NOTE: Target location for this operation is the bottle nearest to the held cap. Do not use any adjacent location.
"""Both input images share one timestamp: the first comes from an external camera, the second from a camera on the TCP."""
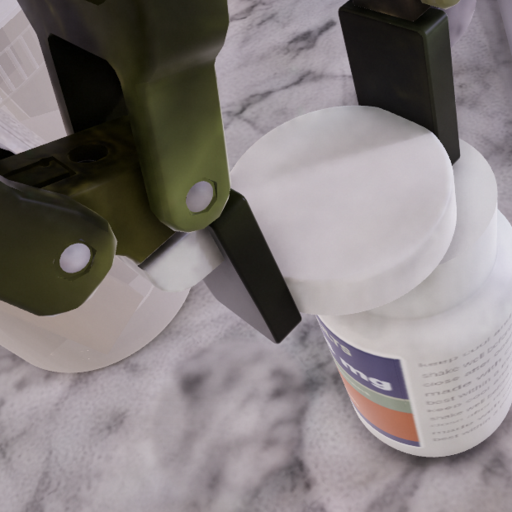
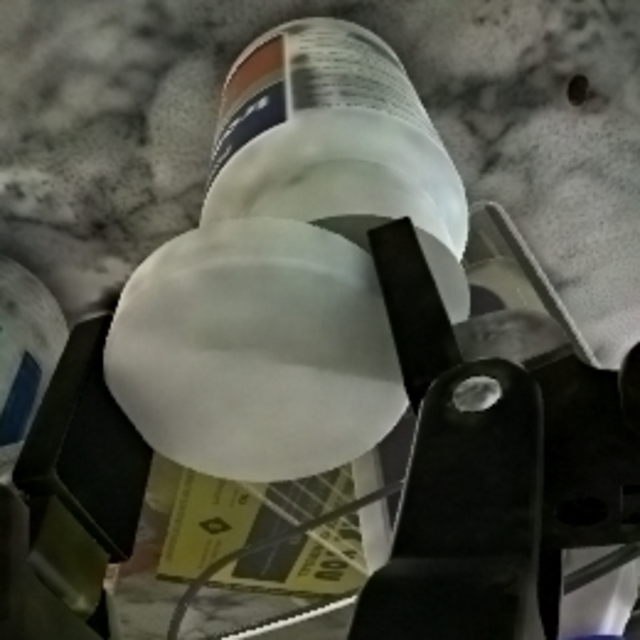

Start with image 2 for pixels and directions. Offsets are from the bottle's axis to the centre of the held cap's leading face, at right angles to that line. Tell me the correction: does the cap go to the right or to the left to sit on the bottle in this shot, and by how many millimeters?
To the right, 14.2 millimeters
